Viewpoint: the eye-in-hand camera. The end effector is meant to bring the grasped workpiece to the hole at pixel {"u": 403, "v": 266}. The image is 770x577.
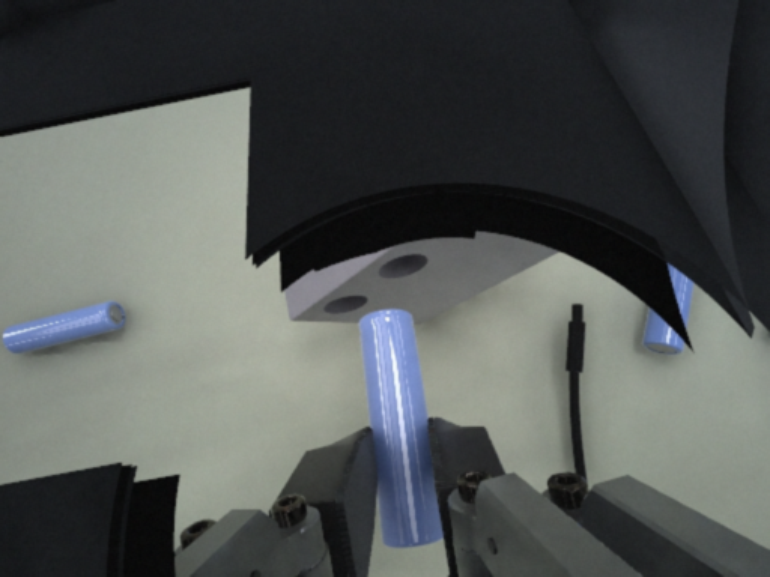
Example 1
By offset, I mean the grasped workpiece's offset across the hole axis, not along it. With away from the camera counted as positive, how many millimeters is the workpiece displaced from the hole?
-12.4 mm
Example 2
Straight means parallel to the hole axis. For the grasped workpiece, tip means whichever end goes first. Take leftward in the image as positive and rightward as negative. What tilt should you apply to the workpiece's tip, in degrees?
6.9°
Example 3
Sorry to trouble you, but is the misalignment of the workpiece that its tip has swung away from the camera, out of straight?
Yes
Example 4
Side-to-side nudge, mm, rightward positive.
11.1 mm
